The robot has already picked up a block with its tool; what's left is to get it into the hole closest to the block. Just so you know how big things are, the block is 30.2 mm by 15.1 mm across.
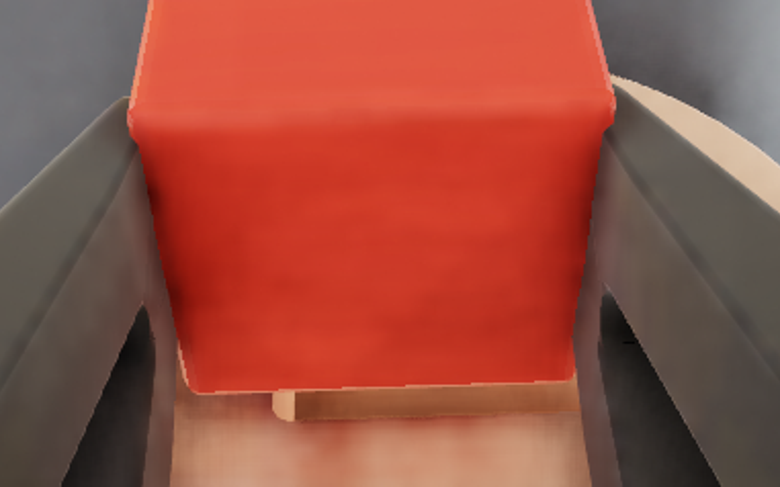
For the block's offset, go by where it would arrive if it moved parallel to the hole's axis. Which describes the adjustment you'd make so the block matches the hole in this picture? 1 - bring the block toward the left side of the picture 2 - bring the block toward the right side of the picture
2
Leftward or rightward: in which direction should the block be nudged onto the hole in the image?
Rightward
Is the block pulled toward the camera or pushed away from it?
pulled
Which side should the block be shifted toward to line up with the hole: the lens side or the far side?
the far side
